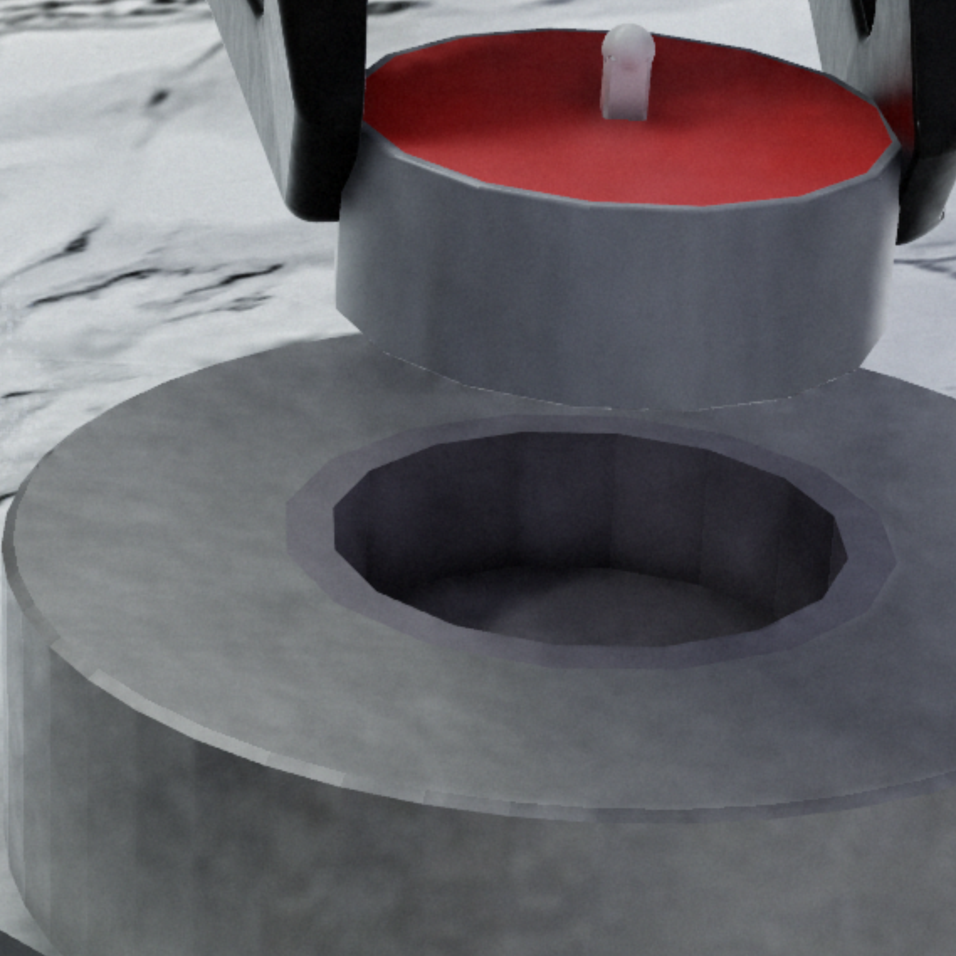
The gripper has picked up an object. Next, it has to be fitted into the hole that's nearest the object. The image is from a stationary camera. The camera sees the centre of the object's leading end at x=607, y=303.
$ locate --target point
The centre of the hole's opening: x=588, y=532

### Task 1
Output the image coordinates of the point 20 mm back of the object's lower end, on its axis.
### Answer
x=630, y=28

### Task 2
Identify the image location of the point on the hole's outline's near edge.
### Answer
x=581, y=647

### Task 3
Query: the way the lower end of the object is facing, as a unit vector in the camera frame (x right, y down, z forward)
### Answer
[-0.07, 0.91, 0.41]

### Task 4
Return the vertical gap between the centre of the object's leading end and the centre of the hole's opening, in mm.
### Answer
25.9 mm

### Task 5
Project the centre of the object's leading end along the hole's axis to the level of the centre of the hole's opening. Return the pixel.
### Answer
x=587, y=637

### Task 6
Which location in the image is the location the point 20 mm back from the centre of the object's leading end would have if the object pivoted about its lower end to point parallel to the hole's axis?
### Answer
x=624, y=27

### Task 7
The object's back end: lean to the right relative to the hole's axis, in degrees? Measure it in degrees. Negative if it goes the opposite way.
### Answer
+1

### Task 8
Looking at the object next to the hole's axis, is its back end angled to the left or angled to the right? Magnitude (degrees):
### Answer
right, 1°

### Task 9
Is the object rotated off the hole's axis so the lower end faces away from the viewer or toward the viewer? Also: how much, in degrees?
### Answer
0°

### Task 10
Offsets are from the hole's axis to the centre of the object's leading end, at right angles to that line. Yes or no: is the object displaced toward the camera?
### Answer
Yes

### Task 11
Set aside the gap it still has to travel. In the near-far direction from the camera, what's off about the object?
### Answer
It's too near the camera.
